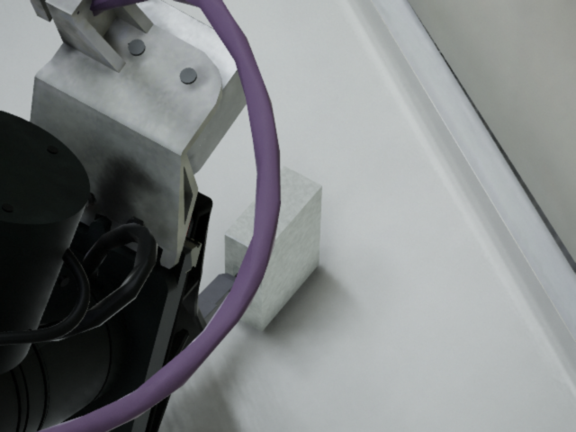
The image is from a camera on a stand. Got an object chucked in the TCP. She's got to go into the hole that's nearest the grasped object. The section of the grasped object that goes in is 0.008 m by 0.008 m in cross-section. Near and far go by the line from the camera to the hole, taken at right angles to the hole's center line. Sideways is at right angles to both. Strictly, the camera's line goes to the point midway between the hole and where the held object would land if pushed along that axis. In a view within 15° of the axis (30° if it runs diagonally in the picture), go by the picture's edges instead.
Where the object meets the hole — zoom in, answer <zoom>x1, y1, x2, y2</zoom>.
<zoom>180, 240, 280, 340</zoom>
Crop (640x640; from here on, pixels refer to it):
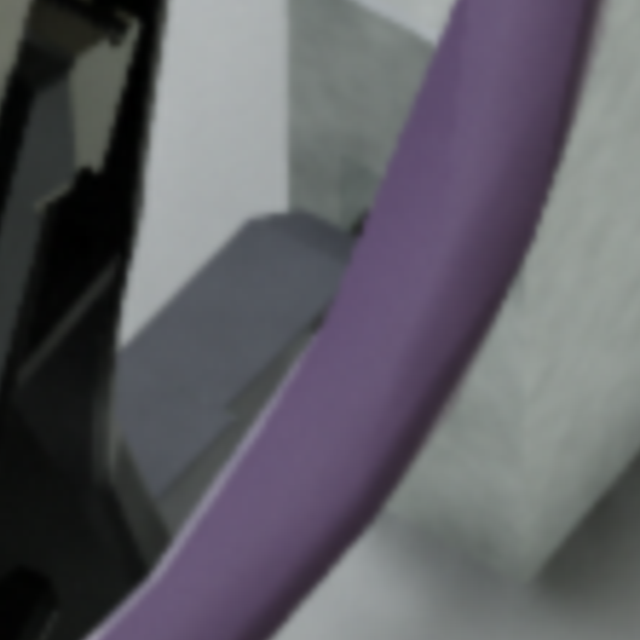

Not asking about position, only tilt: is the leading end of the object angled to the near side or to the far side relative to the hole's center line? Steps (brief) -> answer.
If it were straight, the object would be seen about 60° from end-on
It's seen about 52° from end-on
Its back end leans 60 - 52 = 8° to the near side, so its leading end points to the far side
Final answer: Far side

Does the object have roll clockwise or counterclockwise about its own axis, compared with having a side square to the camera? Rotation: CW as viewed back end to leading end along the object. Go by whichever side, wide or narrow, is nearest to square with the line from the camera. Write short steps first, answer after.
Across its leading end, its midline runs from (293, 231) to (378, 275)
Square to the camera, that would run from (299, 217) to (372, 289)
So it's rolled about 27° counterclockwise
Final answer: Counterclockwise

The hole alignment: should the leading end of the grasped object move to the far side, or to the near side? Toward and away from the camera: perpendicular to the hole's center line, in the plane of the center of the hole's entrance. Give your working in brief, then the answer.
Leading end at (336, 253), hole at (400, 231)
Gap along the axis ≈ 1.8 mm
Pushed straight in, it lands at (353, 234)
Its miss has a component of 33.7 px to the far side
Scale that way ≈ 8.32 px/mm
Offset = 33.7 / 8.32 = 4.1 mm
Final answer: Near side

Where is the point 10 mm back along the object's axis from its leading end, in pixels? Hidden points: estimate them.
(244, 347)

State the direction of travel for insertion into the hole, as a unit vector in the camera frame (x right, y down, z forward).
[0.56, -0.64, 0.53]

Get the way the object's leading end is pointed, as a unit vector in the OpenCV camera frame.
[0.53, -0.54, 0.65]

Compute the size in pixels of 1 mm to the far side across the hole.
8.4

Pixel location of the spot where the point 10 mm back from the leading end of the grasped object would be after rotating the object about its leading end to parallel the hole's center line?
(240, 362)
